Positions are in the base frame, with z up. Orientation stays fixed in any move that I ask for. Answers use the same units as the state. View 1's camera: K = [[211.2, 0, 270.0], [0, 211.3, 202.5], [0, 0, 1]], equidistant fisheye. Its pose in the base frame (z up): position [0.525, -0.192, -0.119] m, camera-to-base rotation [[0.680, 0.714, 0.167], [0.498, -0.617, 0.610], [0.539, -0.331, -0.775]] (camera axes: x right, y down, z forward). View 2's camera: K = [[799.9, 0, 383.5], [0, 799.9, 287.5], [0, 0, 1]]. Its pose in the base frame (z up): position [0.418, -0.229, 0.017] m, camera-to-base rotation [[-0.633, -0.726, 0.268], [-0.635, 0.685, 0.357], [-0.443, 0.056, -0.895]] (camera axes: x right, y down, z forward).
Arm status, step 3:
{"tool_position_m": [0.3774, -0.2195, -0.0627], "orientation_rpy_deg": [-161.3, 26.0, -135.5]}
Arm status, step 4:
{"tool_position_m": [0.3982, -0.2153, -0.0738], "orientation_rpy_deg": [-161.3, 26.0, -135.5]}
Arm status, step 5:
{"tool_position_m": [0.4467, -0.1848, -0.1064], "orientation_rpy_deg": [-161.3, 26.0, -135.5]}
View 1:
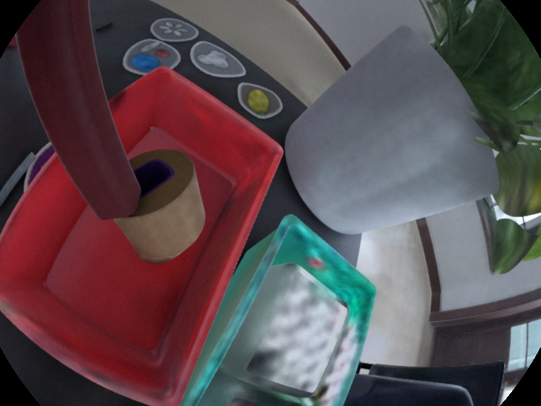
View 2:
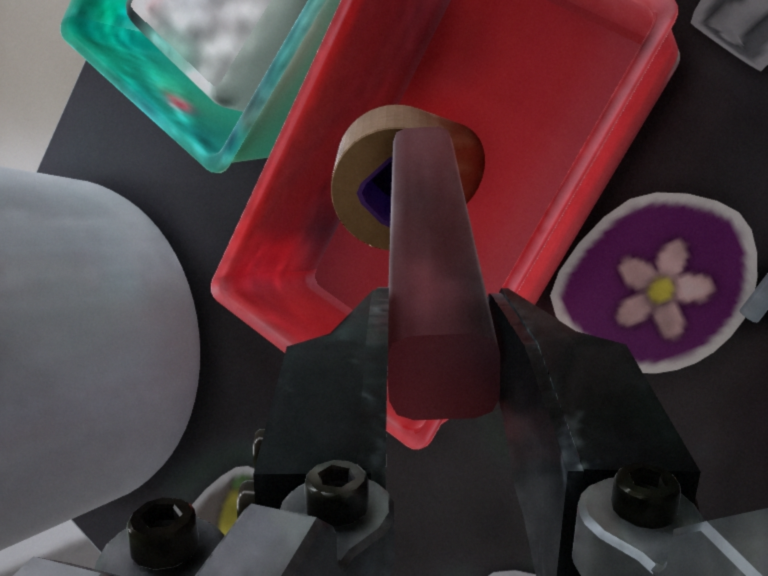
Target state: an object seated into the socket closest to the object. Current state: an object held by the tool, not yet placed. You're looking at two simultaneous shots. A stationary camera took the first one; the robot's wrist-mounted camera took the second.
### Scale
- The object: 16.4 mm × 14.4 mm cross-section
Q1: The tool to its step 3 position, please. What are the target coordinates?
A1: [0.3774, -0.2195, -0.0627]
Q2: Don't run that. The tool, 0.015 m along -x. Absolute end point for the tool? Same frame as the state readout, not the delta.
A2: [0.4317, -0.1848, -0.1064]
